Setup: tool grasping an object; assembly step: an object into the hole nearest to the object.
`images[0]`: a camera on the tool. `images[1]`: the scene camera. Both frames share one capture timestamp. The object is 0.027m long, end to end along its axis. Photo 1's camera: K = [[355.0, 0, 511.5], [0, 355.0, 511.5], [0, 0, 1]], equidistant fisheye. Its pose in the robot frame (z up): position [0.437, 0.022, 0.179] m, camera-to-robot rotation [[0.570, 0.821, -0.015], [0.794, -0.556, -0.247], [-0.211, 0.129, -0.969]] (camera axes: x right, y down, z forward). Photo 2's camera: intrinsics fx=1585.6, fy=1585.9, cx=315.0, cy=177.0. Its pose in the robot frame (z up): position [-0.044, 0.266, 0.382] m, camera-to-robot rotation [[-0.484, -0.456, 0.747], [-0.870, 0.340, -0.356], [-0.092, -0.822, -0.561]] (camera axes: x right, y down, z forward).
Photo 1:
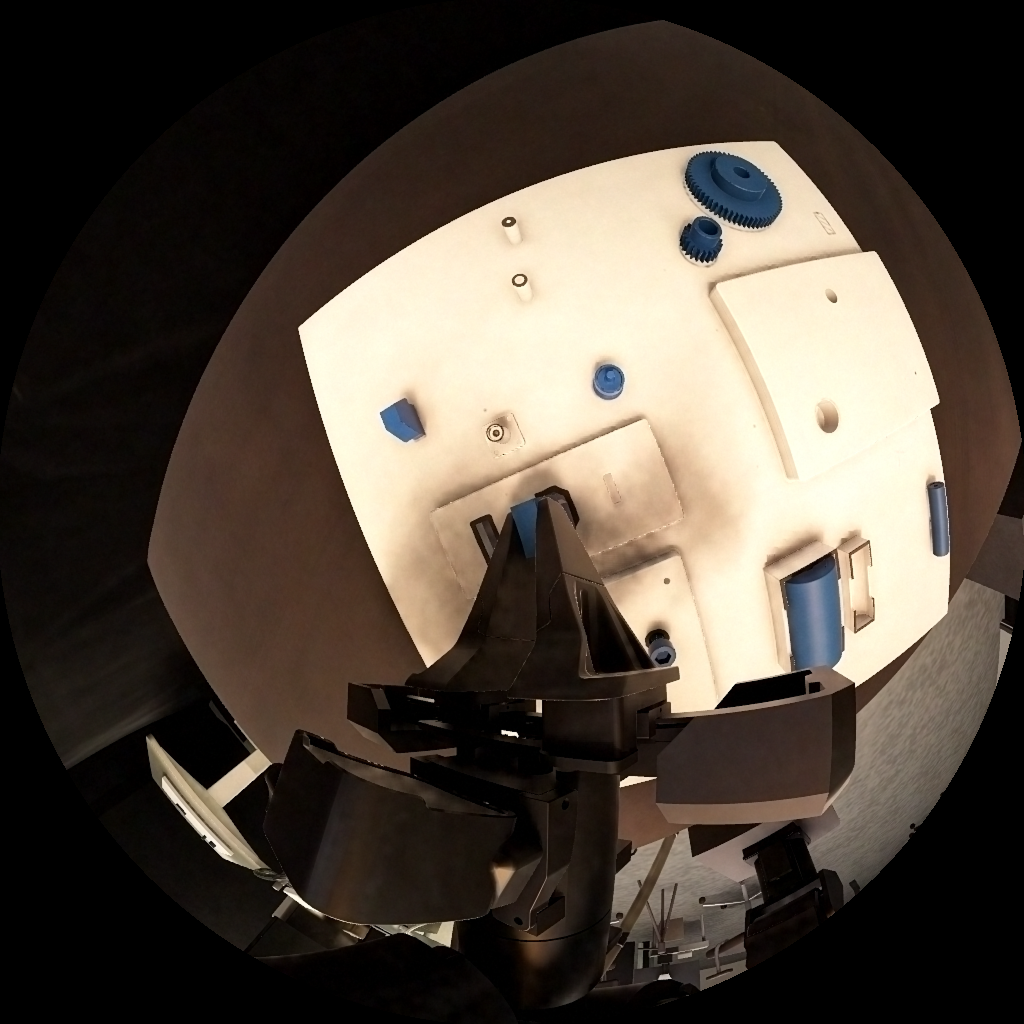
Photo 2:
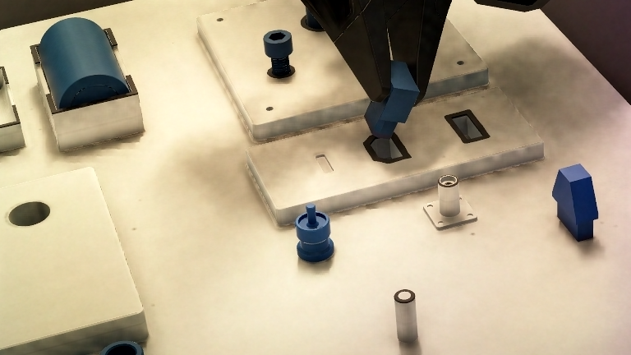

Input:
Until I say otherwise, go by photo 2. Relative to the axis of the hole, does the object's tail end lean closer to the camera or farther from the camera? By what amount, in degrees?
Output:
1 degree closer
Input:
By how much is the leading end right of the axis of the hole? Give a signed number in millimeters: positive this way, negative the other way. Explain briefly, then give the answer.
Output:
Leading end at [376, 126], hole at [385, 147]
Gap along the axis ≈ 9.6 mm
Pushed straight in, it lands at [377, 145]
Its miss has a component of 7.2 px left
Scale that way ≈ 2.37 px/mm
Offset = 7.2 / 2.37 = 3.0 mm
Final answer: -3.0
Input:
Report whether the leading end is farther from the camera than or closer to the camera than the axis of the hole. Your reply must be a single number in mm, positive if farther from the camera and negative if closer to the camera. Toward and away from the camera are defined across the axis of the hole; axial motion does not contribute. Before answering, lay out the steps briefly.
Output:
Leading end at [376, 126], hole at [385, 147]
Gap along the axis ≈ 9.6 mm
Pushed straight in, it lands at [377, 145]
Its miss has a component of 2.8 px farther from the camera
Scale that way ≈ 1.3 px/mm
Offset = 2.8 / 1.3 = 2.2 mm
Final answer: 2.2
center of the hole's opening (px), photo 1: [558, 511]
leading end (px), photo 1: [564, 518]
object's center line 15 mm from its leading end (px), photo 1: [546, 523]
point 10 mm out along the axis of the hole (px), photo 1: [556, 514]
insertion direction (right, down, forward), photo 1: [0.21, -0.13, 0.97]
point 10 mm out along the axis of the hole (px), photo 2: [383, 127]
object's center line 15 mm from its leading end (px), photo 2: [389, 97]
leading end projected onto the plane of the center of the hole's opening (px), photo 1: [565, 515]
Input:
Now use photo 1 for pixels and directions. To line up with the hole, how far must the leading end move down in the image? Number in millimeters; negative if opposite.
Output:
-1.8
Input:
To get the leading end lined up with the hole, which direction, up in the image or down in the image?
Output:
up
